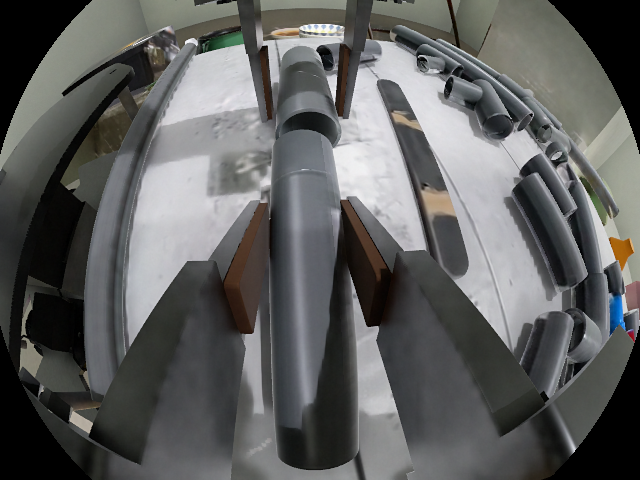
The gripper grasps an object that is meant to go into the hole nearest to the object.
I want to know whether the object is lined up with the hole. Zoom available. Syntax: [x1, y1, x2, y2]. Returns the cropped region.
[120, 0, 510, 390]
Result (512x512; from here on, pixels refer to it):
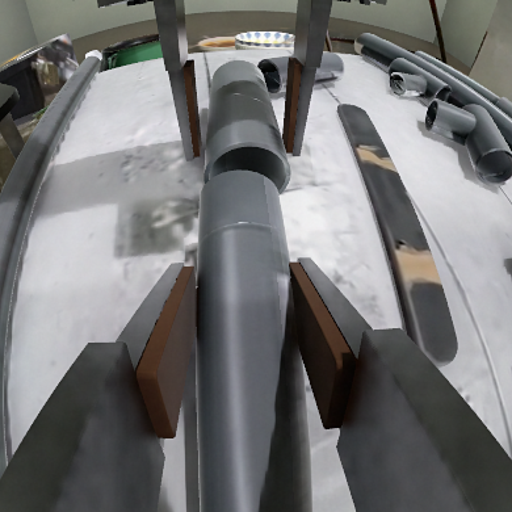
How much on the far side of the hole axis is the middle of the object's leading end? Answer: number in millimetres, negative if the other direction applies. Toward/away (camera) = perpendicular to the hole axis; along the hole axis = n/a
-3
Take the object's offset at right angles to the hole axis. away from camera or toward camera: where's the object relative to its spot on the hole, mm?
toward camera, 3 mm
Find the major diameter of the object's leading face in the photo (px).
79 px
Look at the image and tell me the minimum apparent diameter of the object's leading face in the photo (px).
55 px
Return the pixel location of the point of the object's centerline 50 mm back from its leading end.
[244, 343]
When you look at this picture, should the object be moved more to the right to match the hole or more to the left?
right
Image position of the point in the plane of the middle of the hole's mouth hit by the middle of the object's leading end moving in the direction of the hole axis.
[237, 171]
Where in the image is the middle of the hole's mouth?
[247, 176]
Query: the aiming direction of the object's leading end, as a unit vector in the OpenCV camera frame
[-0.06, -0.92, 0.38]
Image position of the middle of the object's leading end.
[239, 199]
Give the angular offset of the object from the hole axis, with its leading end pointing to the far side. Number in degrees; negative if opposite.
-1
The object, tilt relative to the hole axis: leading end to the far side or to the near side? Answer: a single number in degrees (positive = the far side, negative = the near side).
-1
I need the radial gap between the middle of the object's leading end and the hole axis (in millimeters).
5 mm
